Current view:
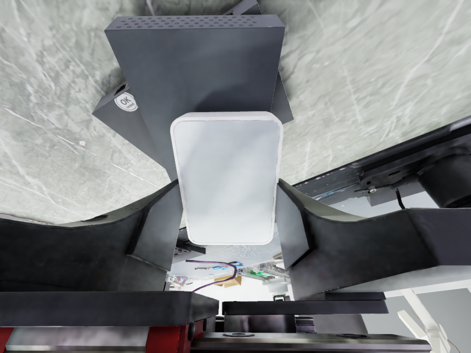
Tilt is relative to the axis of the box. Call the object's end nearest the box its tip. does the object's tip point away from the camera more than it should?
yes
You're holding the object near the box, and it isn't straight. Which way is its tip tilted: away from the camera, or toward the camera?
away
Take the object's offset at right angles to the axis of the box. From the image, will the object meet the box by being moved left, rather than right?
Yes
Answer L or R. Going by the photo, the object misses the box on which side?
R
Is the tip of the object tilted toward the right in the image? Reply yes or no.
yes
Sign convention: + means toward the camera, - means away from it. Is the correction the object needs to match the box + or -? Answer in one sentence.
The correction is +.
